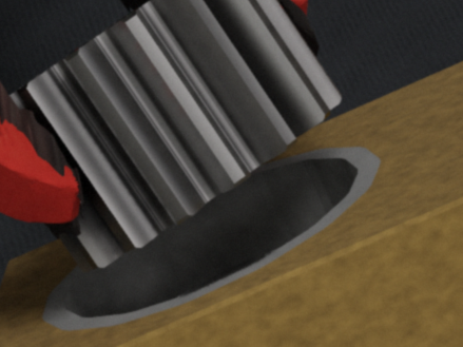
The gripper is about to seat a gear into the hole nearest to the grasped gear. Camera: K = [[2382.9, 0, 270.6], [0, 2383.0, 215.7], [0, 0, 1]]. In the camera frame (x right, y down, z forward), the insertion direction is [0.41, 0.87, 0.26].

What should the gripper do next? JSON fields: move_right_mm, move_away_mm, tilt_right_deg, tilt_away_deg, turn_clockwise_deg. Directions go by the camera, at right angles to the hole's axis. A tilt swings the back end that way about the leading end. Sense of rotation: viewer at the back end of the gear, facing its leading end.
{"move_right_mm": -3.4, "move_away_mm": 1.9, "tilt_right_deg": 8, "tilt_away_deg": -9, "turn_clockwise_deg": 0}
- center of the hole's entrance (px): (210, 235)
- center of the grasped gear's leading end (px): (213, 185)
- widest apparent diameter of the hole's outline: 322 px
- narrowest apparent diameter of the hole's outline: 84 px
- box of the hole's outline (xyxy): [64, 158, 357, 317]
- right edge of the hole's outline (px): (355, 164)
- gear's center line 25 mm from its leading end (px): (109, 32)
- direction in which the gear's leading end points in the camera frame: [0.56, 0.82, 0.11]
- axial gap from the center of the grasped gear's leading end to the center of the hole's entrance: 6.6 mm
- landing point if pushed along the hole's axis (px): (233, 227)
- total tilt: 13°
